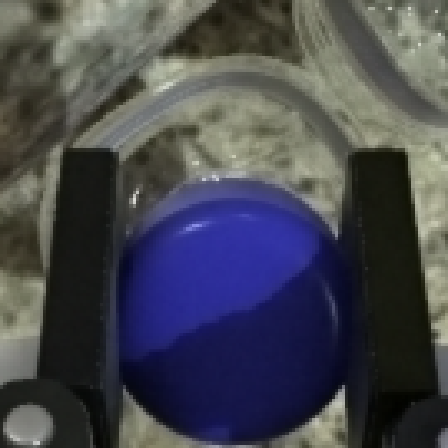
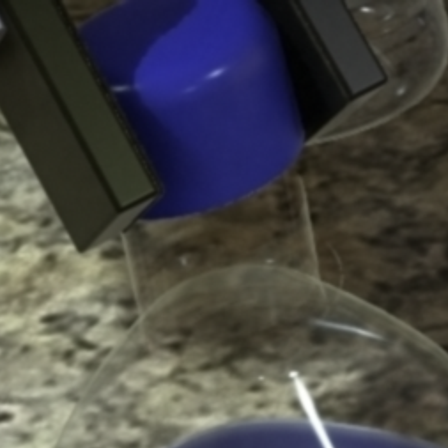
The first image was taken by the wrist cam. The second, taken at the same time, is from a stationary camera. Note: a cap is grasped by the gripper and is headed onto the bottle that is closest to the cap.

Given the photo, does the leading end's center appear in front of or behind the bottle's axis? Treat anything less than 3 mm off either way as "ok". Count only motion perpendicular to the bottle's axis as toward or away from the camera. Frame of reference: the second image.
behind

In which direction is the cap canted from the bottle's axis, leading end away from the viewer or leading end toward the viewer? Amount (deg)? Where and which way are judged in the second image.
toward, 7 degrees

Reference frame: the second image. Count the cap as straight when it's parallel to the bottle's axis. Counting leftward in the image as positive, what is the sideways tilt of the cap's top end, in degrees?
3°

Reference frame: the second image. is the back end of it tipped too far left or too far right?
left
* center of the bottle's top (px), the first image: (233, 261)
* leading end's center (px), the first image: (232, 294)
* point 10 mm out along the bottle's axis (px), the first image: (235, 265)
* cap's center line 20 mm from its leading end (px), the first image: (233, 332)
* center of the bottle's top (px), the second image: (211, 204)
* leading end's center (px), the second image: (190, 161)
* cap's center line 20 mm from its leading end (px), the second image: (156, 28)
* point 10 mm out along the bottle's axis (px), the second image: (199, 143)
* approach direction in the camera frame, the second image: [0.18, 0.74, 0.64]
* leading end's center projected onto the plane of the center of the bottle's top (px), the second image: (196, 191)
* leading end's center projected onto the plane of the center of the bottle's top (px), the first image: (231, 290)

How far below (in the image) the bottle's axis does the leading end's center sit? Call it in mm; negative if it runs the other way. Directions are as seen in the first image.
4

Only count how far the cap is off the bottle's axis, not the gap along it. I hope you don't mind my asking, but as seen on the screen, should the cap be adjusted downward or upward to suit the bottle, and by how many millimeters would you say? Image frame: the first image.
Upward, 4 mm
